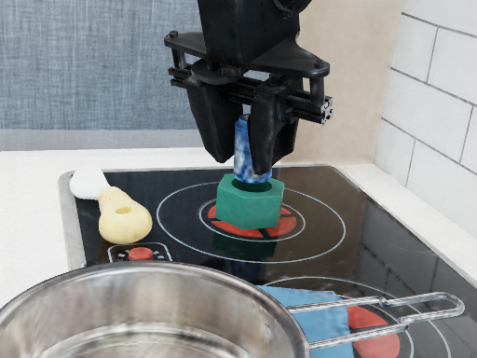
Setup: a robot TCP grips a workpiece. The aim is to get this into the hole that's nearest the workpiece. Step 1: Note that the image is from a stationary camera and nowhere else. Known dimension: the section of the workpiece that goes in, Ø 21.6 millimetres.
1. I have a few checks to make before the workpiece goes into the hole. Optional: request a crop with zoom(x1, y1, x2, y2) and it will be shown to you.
zoom(200, 130, 300, 230)
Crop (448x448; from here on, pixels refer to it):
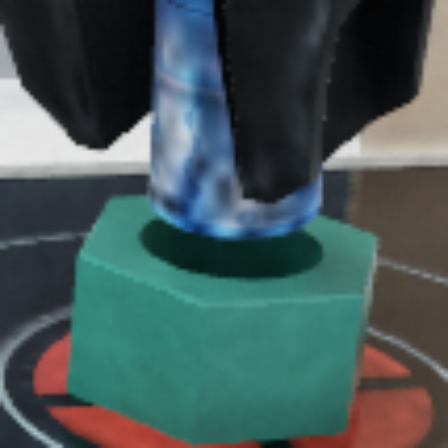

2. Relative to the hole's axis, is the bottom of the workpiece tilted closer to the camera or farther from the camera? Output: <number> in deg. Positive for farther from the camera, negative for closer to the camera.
2

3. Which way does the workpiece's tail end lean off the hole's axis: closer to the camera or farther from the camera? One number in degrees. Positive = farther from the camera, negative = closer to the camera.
-2

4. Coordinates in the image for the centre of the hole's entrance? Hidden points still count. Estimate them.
(231, 243)

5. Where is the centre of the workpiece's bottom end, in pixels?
(234, 207)

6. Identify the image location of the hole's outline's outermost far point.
(235, 211)

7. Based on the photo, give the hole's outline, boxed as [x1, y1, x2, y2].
[139, 209, 323, 279]

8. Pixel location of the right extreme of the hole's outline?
(323, 253)

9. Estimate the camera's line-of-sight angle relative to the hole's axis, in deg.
68

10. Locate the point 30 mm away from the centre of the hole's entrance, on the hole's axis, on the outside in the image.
(255, 19)

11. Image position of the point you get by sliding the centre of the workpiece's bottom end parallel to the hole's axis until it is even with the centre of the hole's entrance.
(230, 243)

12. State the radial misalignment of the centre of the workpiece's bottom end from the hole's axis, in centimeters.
0.02
